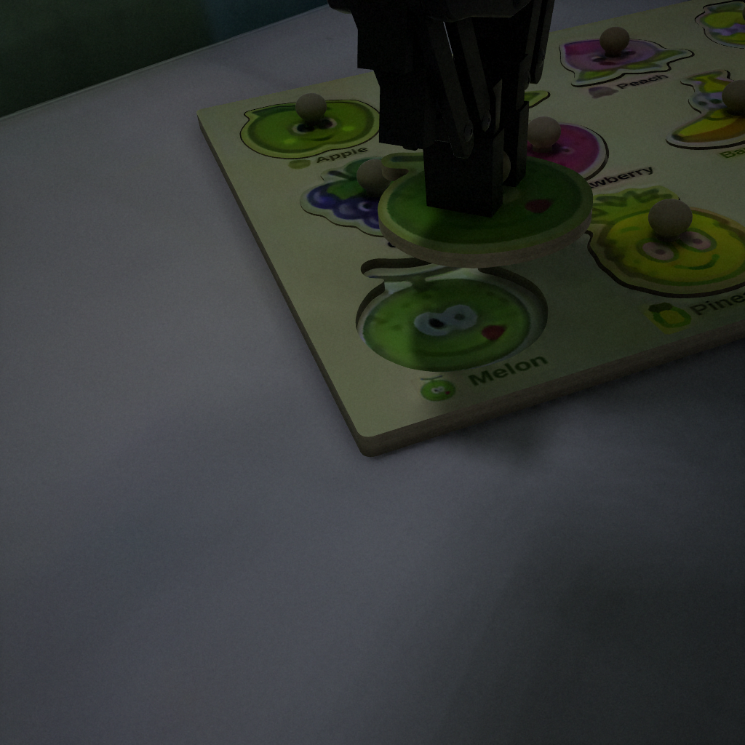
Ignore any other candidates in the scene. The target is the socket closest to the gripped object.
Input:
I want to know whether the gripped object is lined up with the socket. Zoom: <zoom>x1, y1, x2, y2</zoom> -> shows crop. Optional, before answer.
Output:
<zoom>310, 80, 740, 510</zoom>
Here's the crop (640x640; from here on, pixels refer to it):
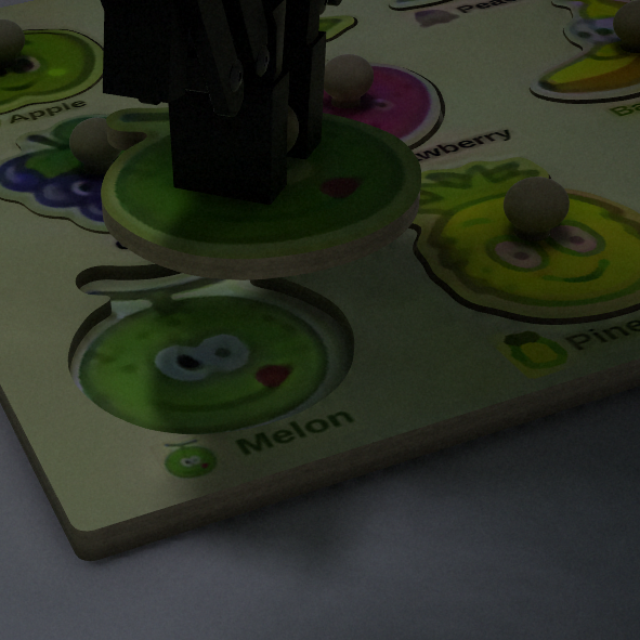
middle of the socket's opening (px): [195, 328]
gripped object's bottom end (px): [241, 181]
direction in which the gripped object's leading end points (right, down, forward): [0.08, 0.76, 0.64]
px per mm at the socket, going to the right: 5.1
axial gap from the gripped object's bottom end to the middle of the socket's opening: 35.1 mm
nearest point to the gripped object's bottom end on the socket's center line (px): [190, 169]
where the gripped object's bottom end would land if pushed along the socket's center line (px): [242, 342]
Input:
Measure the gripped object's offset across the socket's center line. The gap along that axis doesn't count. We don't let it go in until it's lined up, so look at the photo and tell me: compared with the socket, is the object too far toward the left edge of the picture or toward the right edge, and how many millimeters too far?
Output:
Toward the right edge, 8.9 mm
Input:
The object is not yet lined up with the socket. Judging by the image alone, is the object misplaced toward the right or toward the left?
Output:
Toward the right
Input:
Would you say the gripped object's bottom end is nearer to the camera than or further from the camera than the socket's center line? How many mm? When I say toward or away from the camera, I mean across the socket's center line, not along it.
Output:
nearer, 5.2 mm
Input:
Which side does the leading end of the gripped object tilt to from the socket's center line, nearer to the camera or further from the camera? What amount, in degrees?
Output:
nearer, 1°
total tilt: 1°
